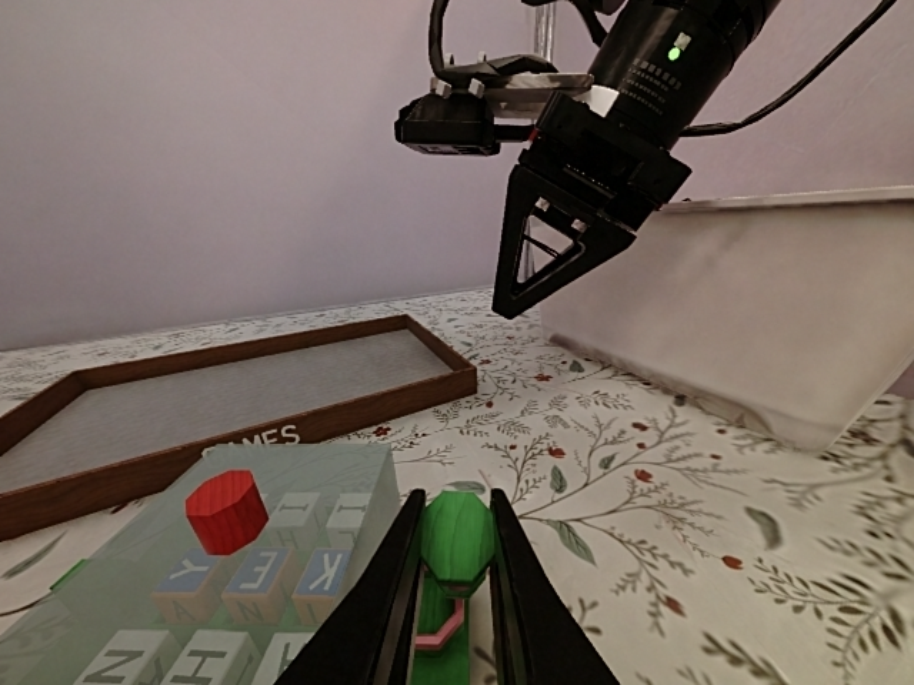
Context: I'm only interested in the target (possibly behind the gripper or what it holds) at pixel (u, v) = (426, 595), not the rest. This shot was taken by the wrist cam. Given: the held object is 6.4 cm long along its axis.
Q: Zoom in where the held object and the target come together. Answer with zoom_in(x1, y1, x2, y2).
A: zoom_in(260, 345, 600, 685)
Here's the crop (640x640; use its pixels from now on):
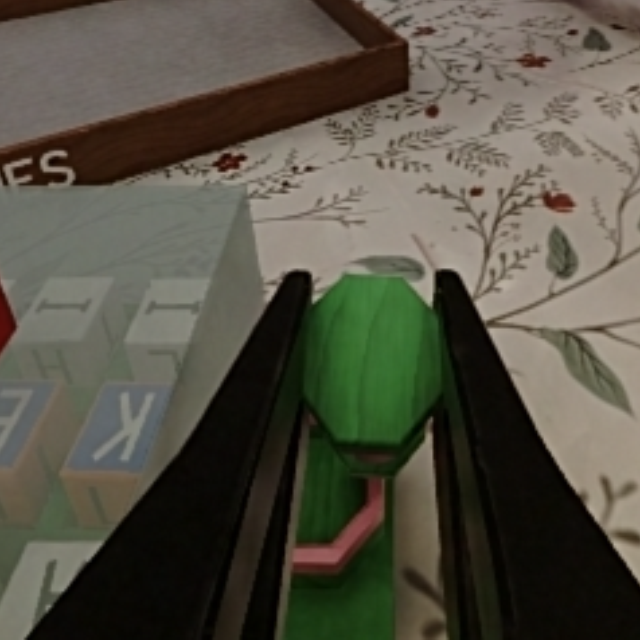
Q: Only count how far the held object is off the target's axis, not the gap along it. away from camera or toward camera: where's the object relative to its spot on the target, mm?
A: away from camera, 3 mm
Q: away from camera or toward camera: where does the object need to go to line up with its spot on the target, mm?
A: toward camera, 3 mm
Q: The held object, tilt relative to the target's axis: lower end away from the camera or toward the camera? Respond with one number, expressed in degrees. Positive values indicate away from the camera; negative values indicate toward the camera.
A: 25
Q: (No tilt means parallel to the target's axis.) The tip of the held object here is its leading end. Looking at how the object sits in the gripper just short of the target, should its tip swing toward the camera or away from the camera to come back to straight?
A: Its tip should swing 25° toward the camera.
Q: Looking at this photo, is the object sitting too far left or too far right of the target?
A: It's sitting too far right.
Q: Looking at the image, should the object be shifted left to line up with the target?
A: Yes
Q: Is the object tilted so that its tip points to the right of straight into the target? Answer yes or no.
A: yes
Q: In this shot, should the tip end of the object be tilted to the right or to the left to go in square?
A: It should be tilted to the left.
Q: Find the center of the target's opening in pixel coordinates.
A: [313, 471]
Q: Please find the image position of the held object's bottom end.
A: [375, 415]
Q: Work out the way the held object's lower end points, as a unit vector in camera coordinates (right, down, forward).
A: [0.02, 0.69, 0.73]
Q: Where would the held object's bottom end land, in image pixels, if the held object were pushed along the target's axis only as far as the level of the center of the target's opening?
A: [377, 446]
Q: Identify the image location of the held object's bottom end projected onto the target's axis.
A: [308, 440]
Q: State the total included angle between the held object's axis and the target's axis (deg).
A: 25°
